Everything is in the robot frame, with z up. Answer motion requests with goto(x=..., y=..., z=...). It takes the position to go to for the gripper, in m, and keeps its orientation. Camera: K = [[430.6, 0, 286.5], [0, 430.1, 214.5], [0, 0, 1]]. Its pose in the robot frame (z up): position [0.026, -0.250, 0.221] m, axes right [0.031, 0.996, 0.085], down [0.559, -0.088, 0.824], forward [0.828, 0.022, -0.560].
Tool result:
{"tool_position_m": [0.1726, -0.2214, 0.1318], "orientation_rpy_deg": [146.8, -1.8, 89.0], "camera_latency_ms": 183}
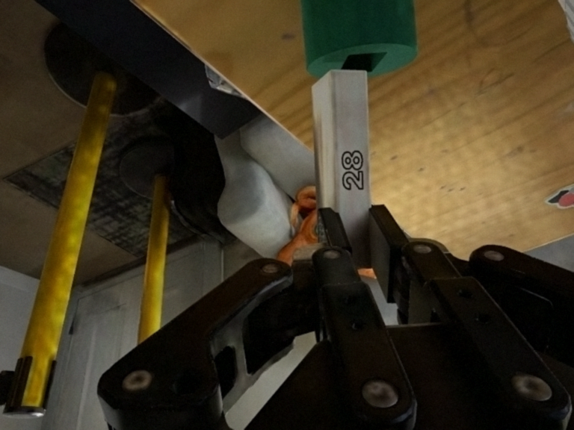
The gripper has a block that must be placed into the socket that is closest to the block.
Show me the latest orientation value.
[146.8, -1.8, 89.0]

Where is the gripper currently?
[0.1726, -0.2214, 0.1318]

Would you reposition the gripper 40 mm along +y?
goto(x=0.1726, y=-0.1814, z=0.1318)
